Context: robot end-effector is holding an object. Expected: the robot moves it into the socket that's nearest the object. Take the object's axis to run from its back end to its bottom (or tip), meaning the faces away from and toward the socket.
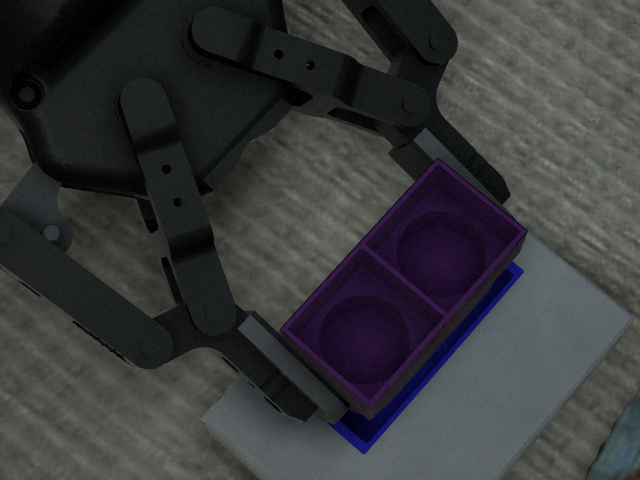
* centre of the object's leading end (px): [400, 316]
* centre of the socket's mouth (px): [397, 321]
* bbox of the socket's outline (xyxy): [279, 204, 514, 444]
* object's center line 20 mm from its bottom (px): [402, 298]
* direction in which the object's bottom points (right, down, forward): [0.02, 0.29, 0.96]
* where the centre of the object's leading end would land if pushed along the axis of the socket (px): [400, 316]
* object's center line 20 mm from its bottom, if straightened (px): [401, 298]

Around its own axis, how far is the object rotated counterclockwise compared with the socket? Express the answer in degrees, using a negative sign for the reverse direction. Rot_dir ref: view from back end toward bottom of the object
-0.2

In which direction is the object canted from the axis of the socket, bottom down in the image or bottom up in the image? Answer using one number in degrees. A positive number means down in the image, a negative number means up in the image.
+0.4

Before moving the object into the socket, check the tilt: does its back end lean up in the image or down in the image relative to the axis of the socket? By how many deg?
0.4 deg up

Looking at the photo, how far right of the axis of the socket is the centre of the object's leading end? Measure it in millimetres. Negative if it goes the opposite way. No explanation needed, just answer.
+0.8

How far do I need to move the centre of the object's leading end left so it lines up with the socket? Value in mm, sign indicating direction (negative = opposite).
+0.8

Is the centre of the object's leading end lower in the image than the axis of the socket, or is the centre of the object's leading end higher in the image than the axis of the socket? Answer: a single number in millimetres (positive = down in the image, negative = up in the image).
-1.4

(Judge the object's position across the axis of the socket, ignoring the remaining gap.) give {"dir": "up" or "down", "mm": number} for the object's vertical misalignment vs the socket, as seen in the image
{"dir": "up", "mm": 1.4}

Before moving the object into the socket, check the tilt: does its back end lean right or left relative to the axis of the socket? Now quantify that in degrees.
1.0 deg right
